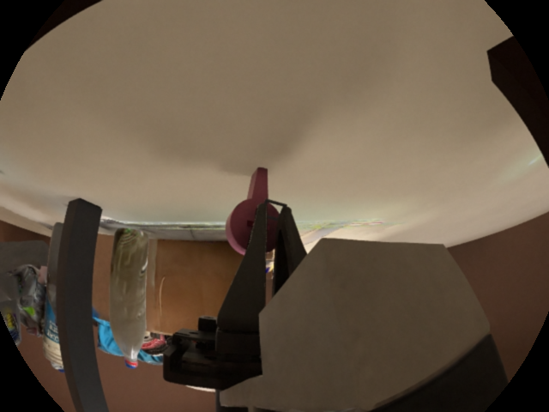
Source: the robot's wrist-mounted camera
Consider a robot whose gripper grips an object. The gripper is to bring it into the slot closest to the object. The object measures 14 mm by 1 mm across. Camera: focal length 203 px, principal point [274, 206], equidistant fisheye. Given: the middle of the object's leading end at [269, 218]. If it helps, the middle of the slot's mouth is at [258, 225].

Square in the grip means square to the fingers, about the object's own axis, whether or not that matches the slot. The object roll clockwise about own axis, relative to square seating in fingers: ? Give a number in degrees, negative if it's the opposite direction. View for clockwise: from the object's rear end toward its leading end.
10
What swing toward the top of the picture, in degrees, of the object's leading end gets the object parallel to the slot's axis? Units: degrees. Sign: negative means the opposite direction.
15
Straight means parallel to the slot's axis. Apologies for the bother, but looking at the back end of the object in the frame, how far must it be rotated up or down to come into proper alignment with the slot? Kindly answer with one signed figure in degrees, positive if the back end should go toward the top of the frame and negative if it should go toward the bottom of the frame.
-15°
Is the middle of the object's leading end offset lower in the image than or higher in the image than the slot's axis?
higher
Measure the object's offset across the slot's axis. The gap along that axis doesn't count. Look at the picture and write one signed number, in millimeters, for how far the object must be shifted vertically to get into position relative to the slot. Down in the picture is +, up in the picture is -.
+2.7 mm
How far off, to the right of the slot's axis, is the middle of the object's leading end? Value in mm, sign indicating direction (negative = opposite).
4.1
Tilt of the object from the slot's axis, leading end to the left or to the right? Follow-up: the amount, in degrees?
11° right
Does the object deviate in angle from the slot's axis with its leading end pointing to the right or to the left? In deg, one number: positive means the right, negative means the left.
11
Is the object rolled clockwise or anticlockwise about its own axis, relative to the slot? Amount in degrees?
12° clockwise
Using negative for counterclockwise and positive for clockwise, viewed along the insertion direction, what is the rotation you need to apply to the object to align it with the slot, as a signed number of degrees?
-12°
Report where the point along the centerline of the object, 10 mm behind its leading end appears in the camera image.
[273, 210]
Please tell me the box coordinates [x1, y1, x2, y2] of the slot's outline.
[246, 220, 269, 230]
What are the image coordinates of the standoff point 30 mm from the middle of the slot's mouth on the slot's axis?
[276, 213]
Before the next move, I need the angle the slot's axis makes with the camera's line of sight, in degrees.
26
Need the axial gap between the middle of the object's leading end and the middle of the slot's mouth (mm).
11.1
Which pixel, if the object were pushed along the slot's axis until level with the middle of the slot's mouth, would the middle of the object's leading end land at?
[263, 222]
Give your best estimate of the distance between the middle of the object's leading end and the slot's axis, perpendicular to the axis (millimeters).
4.9
